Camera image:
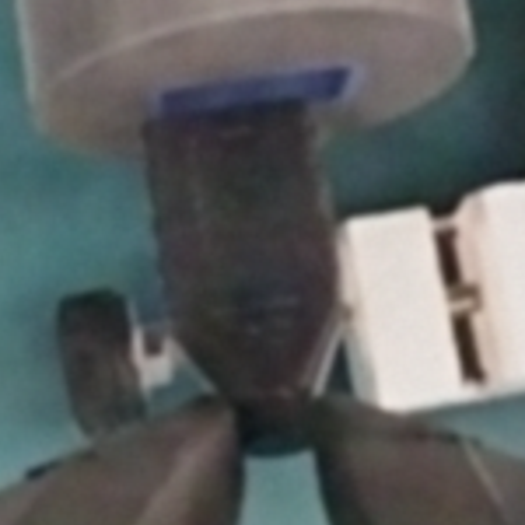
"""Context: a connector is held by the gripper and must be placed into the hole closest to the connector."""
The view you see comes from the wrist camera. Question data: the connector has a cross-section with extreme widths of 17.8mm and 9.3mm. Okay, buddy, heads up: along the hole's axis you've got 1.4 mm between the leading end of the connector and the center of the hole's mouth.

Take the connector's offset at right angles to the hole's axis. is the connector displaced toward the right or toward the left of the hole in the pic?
toward the left
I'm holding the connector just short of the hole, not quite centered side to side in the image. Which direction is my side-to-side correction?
Rightward.
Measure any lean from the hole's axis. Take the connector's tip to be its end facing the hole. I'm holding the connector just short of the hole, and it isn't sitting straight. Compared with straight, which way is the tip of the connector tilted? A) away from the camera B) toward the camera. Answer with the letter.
A
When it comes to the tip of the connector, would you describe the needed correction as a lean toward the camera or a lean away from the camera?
Toward
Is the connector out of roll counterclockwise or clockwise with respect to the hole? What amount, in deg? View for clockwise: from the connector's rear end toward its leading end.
Counterclockwise, 1.5 deg
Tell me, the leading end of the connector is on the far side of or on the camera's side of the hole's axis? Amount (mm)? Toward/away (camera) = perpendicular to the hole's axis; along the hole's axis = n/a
Far side, 4 mm
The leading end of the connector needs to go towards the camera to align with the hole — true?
Yes
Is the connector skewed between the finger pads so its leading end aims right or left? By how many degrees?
Left, 5.2 deg
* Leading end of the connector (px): (224, 125)
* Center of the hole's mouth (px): (255, 94)
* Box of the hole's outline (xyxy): [159, 63, 353, 124]
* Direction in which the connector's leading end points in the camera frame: [-0.16, -0.90, 0.41]
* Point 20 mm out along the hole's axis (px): (287, 287)
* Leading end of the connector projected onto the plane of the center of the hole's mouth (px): (222, 112)
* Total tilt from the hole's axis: 11.1 deg
